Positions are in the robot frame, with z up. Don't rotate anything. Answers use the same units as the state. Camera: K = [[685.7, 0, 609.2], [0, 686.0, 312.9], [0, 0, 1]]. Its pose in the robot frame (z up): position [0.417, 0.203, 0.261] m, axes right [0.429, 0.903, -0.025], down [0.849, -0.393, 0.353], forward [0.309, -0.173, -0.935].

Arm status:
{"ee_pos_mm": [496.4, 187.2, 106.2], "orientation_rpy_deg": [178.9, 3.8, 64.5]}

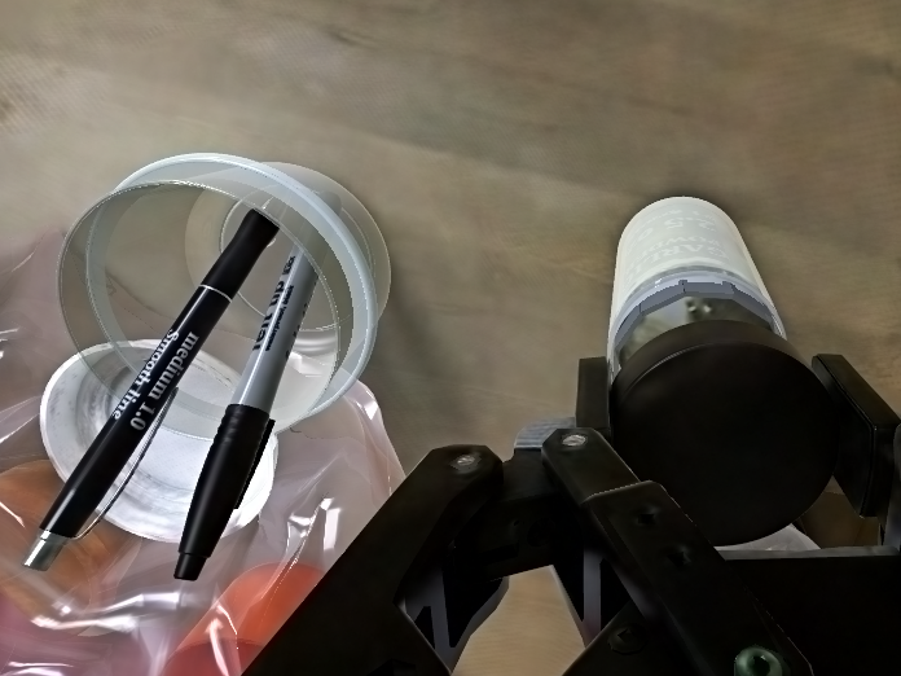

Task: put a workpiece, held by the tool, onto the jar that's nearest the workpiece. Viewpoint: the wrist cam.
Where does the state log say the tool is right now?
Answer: [496.4, 187.2, 106.2]
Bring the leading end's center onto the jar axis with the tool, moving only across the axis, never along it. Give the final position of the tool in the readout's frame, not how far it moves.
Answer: [492.1, 187.6, 106.2]
